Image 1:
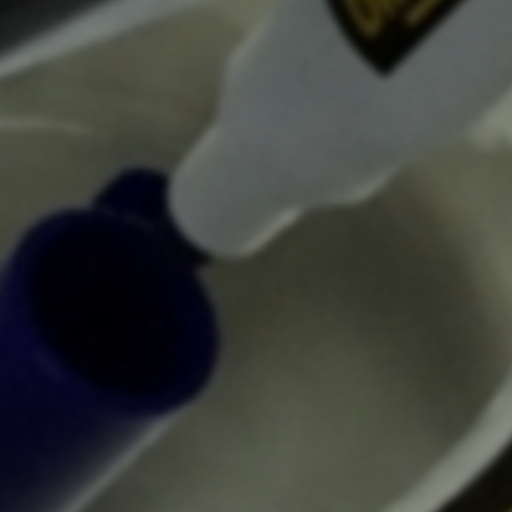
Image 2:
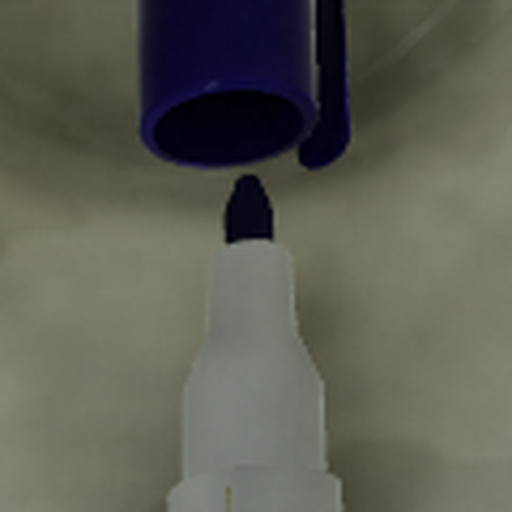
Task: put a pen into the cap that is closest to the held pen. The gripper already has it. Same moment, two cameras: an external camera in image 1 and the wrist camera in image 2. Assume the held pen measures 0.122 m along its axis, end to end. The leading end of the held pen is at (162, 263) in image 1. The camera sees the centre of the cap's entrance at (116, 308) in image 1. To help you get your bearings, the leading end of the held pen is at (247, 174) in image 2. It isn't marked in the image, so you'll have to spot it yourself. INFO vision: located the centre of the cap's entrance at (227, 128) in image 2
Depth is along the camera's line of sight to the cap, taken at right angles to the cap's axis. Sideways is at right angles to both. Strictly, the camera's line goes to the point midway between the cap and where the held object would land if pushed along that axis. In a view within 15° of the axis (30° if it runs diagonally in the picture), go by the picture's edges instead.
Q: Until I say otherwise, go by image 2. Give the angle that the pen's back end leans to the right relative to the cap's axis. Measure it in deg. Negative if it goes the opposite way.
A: 0
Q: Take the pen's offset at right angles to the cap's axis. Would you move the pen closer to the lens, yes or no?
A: Yes
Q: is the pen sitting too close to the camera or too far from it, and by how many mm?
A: too far from the camera, 2 mm
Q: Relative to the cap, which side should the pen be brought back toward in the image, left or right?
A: Left
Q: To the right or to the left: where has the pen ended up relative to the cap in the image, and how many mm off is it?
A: To the right, 2 mm
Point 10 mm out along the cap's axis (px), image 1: (189, 236)
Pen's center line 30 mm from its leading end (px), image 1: (392, 34)
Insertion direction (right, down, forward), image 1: [-0.54, 0.46, 0.71]
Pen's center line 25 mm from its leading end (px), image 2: (253, 452)
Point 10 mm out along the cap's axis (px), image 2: (230, 240)
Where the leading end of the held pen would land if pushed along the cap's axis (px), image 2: (246, 138)
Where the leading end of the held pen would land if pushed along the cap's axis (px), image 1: (139, 286)
